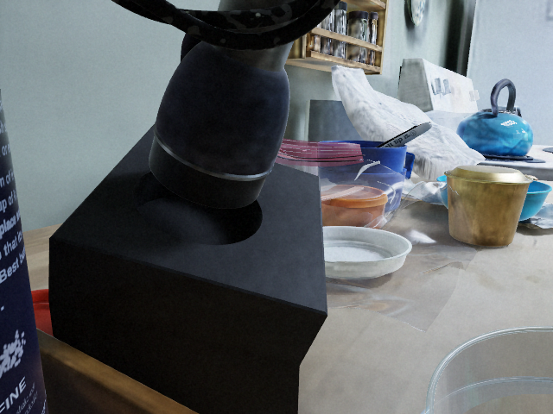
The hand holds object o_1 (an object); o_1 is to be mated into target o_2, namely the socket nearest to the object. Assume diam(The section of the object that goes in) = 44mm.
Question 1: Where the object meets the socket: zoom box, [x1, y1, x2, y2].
[10, 0, 340, 330]
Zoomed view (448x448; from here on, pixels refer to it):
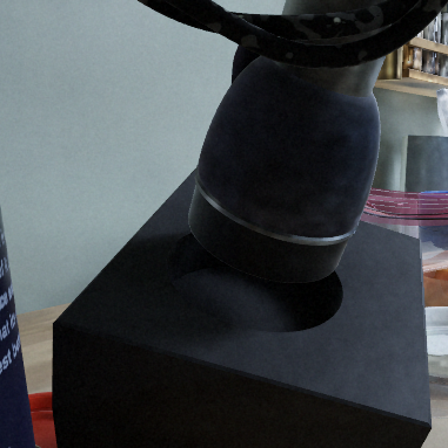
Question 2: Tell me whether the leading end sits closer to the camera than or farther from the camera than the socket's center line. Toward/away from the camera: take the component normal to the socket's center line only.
Farther
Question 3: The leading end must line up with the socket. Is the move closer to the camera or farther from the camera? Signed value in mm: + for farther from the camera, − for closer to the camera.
-3
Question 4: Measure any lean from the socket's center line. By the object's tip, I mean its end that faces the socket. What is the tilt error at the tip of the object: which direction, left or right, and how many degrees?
Left, 4°
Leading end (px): (266, 237)
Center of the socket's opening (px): (258, 273)
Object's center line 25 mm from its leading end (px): (293, 155)
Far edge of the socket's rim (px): (269, 231)
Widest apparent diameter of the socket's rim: 180 px
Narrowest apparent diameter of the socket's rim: 99 px
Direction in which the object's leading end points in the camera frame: [-0.36, 0.79, 0.50]
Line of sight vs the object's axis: 60°
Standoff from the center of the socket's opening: 10 mm
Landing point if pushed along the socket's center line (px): (258, 267)
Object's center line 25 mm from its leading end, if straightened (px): (287, 154)
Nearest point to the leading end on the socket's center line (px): (266, 243)
